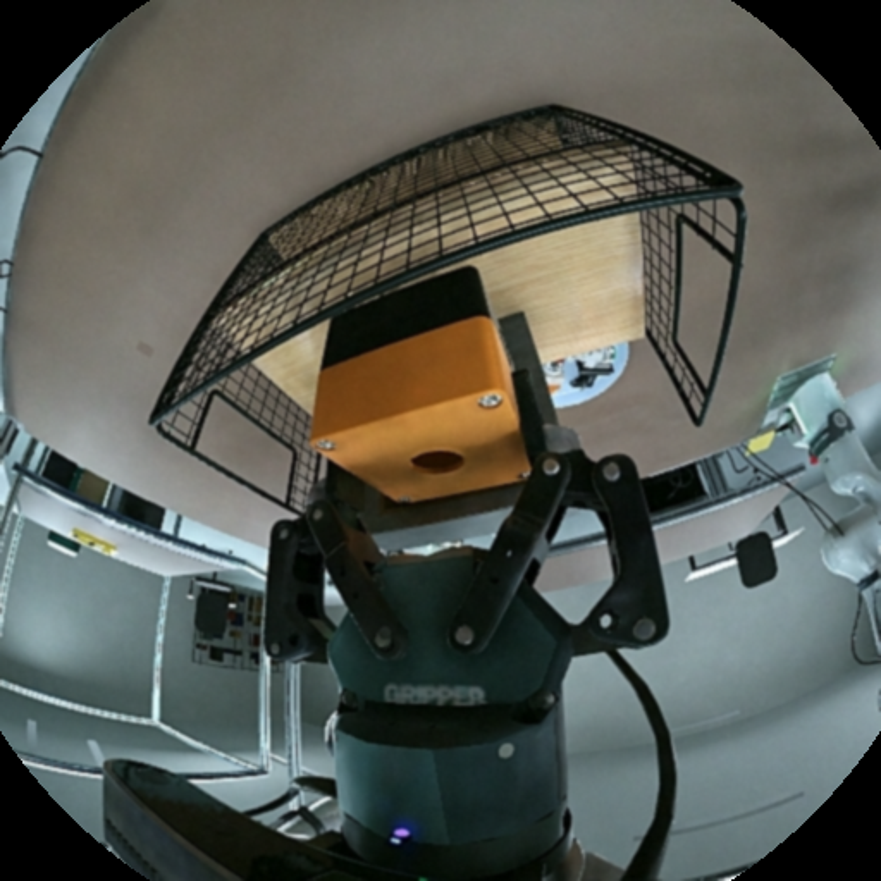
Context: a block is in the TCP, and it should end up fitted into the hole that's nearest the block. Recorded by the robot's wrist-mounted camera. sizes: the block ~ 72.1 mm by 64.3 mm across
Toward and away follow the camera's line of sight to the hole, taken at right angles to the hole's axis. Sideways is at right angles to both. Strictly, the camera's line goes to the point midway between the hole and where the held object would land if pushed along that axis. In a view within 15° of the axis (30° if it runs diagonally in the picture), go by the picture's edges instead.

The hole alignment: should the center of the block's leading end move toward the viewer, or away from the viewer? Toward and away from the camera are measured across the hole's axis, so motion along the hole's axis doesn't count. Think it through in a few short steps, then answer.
Leading end at (460,435), hole at (445,439)
Gap along the axis ≈ 5.3 mm
Pushed straight in, it lands at (464,439)
Its miss has a component of 11.4 px toward the viewer
Scale that way ≈ 1.46 px/mm
Offset = 11.4 / 1.46 = 7.8 mm
Answer: Away

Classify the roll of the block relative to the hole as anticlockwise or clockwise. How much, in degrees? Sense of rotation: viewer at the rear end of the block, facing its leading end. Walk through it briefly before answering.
Across its leading end, its midline runs from (401,449) to (524,419)
Matched to the hole, that would run from (401,450) to (524,418)
So it's rolled about 1° clockwise
Answer: Clockwise, 1 deg

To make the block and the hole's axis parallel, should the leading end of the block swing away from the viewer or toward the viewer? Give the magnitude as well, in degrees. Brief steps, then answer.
If it were straight, the block would be seen about 38° from end-on
It's seen about 33° from end-on
Its rear end leans 38 - 33 = 5° toward the viewer, so its leading end points away from the viewer
Answer: Toward, 5 deg

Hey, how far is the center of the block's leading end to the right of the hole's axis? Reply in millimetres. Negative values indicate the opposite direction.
7.7

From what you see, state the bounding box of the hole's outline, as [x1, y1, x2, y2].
[383, 372, 524, 510]

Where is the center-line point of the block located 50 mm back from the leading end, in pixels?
(422,382)

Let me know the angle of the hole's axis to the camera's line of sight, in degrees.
38 deg

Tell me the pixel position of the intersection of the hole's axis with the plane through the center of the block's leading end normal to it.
(442,434)
